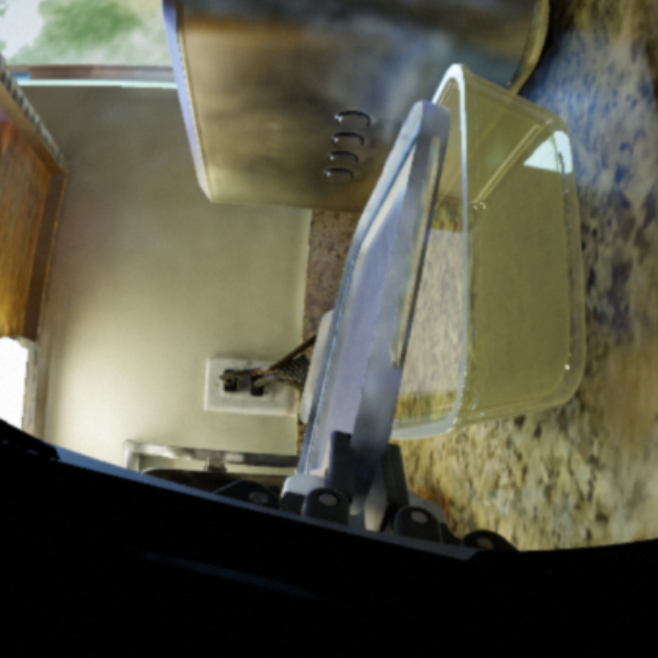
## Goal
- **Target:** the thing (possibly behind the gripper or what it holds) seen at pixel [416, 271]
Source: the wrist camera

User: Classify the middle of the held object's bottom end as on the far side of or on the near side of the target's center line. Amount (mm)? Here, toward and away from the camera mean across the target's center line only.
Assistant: Can't tell exactly from this view: probably between 12.0 mm to the near side and 3.0 mm to the far side. A closer look or another angle would help.
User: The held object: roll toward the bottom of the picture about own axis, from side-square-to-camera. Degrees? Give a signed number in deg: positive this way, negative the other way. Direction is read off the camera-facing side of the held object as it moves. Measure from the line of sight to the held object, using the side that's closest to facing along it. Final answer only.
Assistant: -17
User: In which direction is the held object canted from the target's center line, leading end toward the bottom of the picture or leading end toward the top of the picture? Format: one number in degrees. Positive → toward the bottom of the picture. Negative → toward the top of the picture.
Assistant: 11
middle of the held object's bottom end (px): (369, 329)
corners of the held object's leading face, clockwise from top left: (460, 79), (374, 520), (310, 502), (368, 241)
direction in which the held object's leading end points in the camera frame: [0.94, 0.26, 0.21]
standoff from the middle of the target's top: 22.1 mm
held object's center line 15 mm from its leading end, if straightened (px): (338, 327)
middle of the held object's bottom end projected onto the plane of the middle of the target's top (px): (414, 332)
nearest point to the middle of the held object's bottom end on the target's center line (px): (372, 267)
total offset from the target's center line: 31.3 mm
